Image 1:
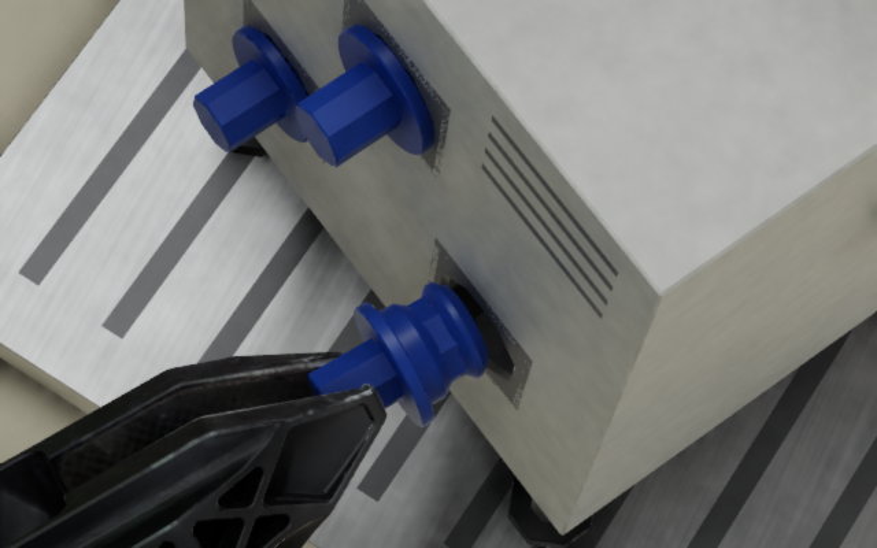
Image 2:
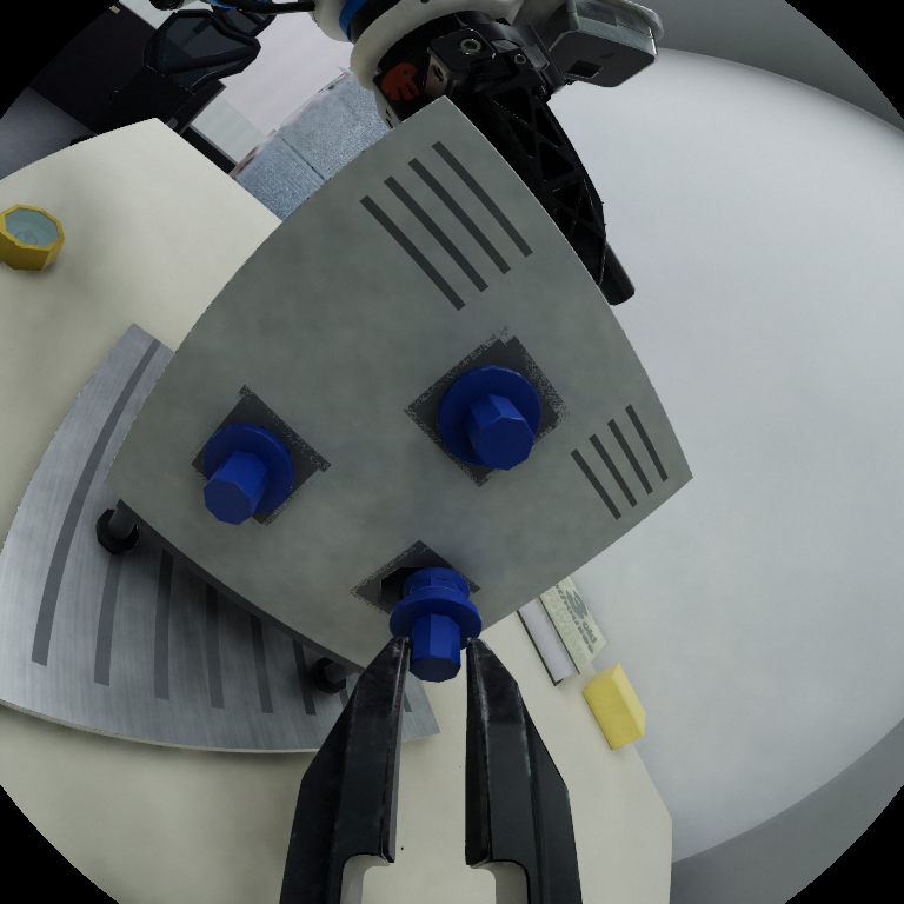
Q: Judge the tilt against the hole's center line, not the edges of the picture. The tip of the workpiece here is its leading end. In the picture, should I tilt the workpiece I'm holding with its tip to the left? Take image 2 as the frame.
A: Yes
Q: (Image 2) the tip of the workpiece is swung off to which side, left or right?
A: right
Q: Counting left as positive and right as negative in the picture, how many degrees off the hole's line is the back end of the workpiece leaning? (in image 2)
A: 6°
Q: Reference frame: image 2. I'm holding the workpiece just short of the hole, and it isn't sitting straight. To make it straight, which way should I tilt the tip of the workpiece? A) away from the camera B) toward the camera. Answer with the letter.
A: B
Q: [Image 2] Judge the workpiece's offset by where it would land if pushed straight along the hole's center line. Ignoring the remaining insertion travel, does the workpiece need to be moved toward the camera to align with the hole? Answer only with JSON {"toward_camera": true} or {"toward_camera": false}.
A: {"toward_camera": false}
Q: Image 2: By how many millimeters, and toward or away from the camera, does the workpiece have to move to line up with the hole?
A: 5.1 mm away from the camera.
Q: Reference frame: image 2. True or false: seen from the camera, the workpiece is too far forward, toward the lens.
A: True
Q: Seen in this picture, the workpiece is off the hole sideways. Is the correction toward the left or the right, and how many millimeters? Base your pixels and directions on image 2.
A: Toward the left, 6.9 mm
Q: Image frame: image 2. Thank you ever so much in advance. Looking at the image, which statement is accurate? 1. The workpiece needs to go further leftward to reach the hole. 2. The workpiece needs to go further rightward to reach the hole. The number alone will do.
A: 1
